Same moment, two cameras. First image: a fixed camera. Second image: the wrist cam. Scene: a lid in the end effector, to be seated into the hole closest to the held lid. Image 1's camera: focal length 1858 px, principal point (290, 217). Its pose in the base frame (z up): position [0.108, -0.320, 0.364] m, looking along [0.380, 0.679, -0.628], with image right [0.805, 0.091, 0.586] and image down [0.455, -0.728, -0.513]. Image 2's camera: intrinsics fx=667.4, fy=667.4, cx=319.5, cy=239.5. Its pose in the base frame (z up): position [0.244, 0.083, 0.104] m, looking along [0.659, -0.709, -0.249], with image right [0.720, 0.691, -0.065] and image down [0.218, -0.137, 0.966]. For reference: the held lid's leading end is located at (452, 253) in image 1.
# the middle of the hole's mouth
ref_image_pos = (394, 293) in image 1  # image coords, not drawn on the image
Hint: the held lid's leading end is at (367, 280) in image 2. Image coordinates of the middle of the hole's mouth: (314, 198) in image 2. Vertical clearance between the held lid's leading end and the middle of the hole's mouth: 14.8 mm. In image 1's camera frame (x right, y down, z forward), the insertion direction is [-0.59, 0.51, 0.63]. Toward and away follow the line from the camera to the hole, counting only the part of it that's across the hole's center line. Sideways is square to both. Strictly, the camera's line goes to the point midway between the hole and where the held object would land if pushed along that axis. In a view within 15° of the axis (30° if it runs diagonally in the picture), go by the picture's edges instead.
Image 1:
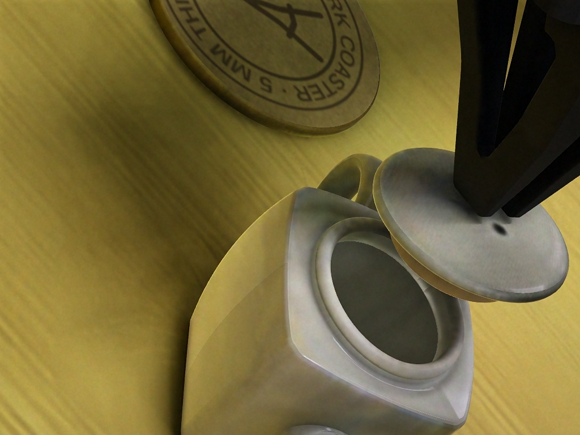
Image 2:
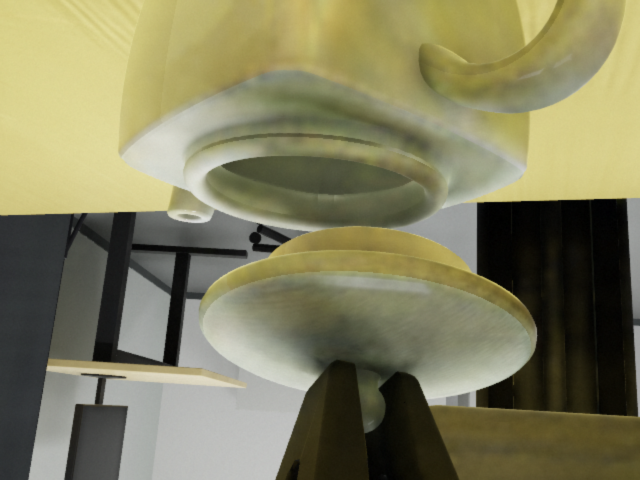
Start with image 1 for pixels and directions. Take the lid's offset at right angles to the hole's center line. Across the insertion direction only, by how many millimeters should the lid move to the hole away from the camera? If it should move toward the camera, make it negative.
-10.5 mm

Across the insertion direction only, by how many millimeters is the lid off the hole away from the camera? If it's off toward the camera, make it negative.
+10.5 mm

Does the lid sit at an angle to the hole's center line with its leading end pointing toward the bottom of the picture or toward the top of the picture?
down
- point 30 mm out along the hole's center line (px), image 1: (469, 235)
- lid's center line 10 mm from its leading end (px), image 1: (469, 225)
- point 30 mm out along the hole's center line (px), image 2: (302, 364)
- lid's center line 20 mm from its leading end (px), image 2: (360, 390)
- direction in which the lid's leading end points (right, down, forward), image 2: [0.10, -0.85, 0.51]
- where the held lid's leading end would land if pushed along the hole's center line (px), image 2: (371, 200)
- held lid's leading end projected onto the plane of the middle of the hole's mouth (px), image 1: (416, 281)

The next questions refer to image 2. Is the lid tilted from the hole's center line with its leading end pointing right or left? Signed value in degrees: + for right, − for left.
1.7

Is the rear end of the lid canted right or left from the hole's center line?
left
